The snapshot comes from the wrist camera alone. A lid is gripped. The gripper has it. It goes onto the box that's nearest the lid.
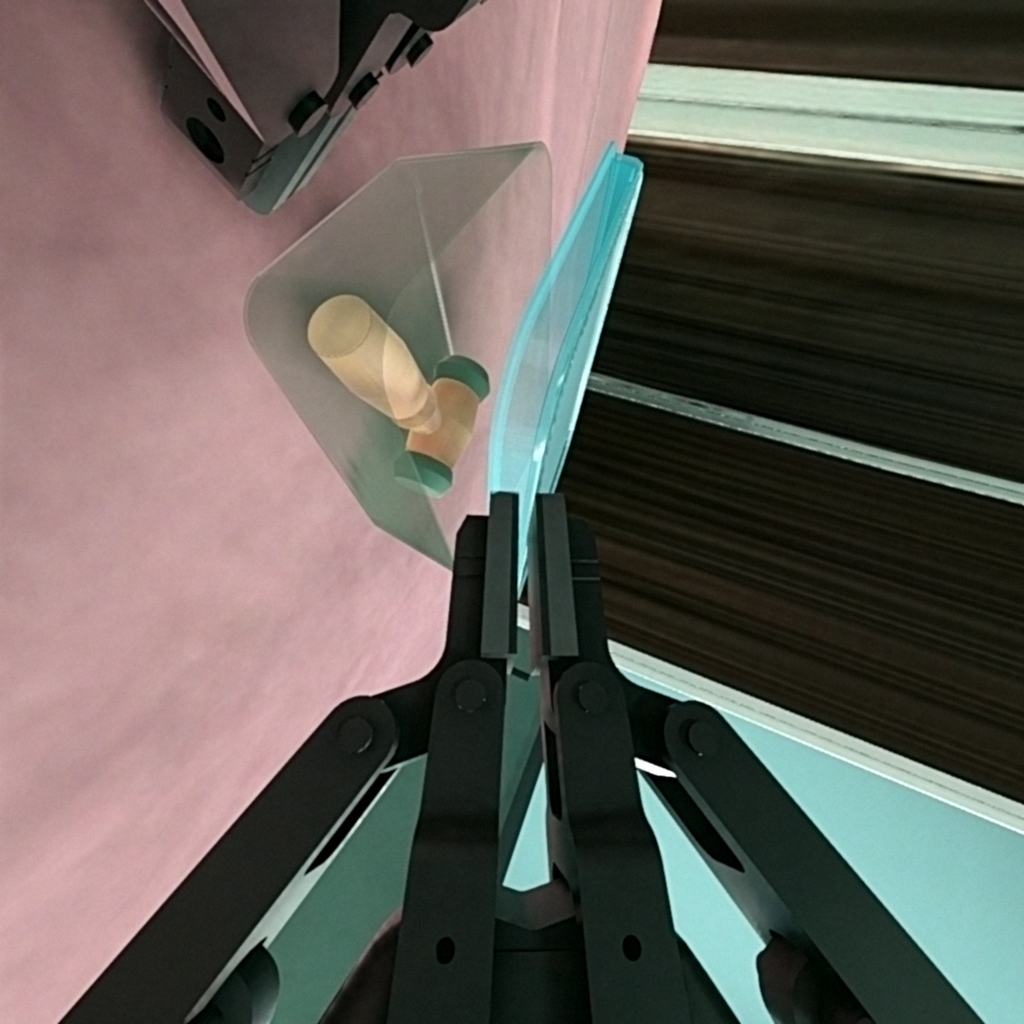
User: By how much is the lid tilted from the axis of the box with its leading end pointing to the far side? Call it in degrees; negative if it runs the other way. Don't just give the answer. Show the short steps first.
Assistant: Leading end at (539, 425)
10 mm back along its center line: (565, 432)
If it were straight, that would be at (564, 432)
The difference has a component of 0.7 px to the far side
At about 0.51 px/mm, that's 0.7 / 0.51 = 1.4 mm
Its tail end leans asin(1.4 / 10) = 8° that way, so its leading end points to the near side
Answer: -8

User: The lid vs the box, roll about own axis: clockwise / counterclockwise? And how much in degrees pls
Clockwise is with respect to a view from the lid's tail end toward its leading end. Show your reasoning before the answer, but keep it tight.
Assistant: Across its leading end, its midline runs from (486, 561) to (575, 331)
Matched to the box, that would run from (486, 563) to (576, 327)
So it's rolled about 2° clockwise
Answer: Clockwise, 2°

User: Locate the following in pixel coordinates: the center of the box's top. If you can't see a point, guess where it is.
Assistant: (498, 403)

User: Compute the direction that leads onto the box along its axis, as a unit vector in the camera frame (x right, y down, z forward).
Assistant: [-0.92, -0.31, 0.25]

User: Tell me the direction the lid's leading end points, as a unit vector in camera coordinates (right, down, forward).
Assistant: [-0.95, -0.29, 0.11]

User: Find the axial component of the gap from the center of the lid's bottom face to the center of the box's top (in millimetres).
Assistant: 17.6 mm

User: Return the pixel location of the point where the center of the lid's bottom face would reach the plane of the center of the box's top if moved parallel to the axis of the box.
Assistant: (495, 413)
